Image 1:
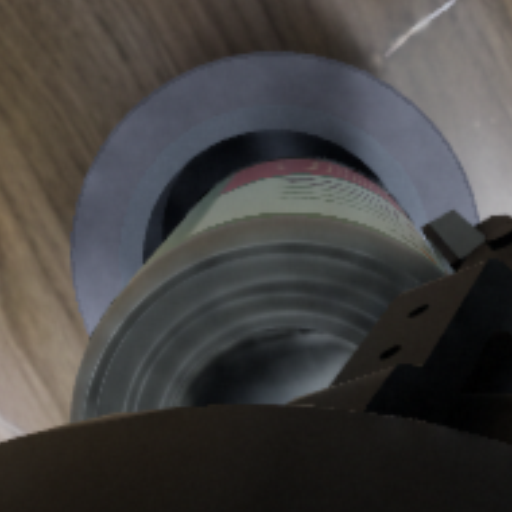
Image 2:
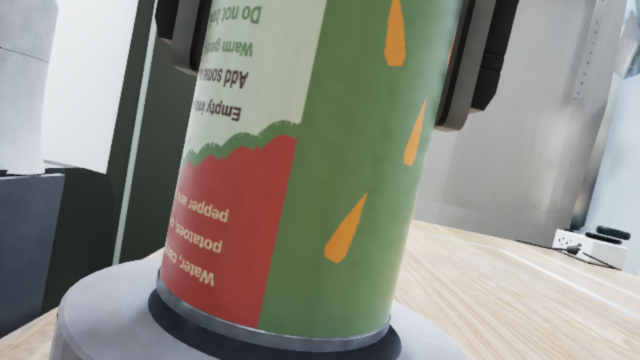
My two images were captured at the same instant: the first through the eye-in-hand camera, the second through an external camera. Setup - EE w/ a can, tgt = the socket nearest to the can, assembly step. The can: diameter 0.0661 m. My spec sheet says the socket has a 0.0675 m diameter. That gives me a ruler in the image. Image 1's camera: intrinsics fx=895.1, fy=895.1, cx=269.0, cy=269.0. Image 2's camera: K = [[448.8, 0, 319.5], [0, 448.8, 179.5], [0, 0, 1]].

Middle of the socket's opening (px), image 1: [275, 263]
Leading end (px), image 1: [296, 286]
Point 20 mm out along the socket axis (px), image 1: [274, 283]
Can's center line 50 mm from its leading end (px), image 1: [294, 343]
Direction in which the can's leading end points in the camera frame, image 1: [0.04, -0.21, 0.98]
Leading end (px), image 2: [275, 294]
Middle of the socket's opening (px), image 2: [278, 312]
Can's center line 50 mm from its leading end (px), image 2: [312, 124]
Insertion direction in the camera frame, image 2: [-0.21, 0.98, 0.05]
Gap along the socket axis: 2.2 mm
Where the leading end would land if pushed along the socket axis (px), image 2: [274, 302]
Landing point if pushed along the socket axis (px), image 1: [296, 284]

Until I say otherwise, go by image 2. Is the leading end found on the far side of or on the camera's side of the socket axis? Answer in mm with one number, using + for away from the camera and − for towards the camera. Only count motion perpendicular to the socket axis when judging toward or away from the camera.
7.4

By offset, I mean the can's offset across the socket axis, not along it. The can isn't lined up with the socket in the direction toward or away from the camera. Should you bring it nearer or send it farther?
Nearer

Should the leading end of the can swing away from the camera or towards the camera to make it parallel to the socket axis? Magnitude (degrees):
Towards, 2 degrees

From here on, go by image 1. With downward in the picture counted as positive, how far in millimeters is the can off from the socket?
+5.4 mm
